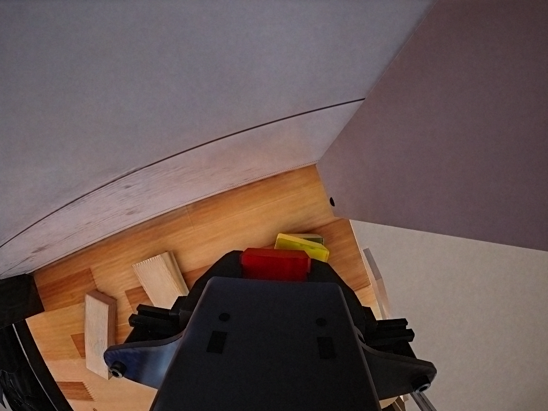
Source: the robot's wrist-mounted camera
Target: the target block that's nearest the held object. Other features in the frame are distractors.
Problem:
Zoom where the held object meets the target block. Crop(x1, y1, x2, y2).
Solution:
crop(150, 150, 360, 360)
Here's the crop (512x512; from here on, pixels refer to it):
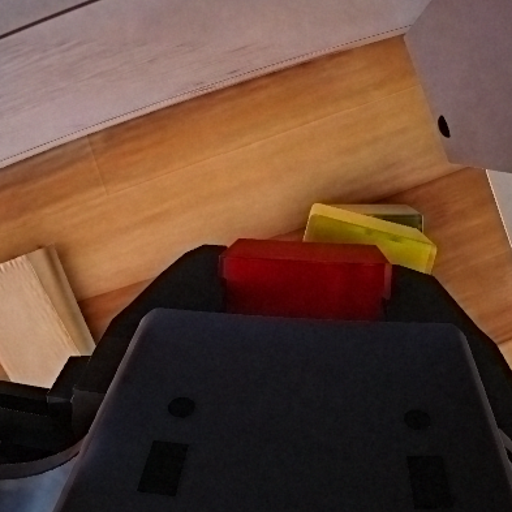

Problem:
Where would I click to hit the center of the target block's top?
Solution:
(358, 293)

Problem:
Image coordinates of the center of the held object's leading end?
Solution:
(303, 306)

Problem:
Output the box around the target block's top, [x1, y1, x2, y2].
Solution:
[276, 212, 439, 369]

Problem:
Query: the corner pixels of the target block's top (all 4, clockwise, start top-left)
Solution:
(311, 212), (439, 246), (402, 369), (276, 338)

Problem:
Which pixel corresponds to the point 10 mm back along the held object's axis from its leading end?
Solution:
(303, 317)

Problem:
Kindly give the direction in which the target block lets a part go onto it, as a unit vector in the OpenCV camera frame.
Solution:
[0.03, 0.01, 1.00]

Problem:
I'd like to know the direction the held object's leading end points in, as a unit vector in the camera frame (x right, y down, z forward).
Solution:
[0.01, 0.05, 1.00]

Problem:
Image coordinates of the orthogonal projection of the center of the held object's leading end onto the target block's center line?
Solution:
(359, 297)

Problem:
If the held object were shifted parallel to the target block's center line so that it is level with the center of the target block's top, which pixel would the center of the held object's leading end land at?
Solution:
(304, 301)

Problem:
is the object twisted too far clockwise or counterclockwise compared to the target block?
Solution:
counterclockwise

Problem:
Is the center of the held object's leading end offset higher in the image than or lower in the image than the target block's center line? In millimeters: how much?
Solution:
2 mm lower

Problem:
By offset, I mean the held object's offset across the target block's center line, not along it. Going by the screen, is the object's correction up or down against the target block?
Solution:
The correction is up on the screen.

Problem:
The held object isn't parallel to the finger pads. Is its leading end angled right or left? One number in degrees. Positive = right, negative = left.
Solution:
0.1

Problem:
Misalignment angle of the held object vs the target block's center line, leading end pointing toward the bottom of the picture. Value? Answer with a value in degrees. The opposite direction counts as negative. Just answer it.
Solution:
2.3

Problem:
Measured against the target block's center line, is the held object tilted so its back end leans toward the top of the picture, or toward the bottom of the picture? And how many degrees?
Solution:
2.3 degrees up

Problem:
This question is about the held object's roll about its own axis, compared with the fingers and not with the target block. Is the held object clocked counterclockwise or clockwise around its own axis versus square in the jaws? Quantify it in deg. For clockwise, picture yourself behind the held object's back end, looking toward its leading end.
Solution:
0.3 degrees counterclockwise
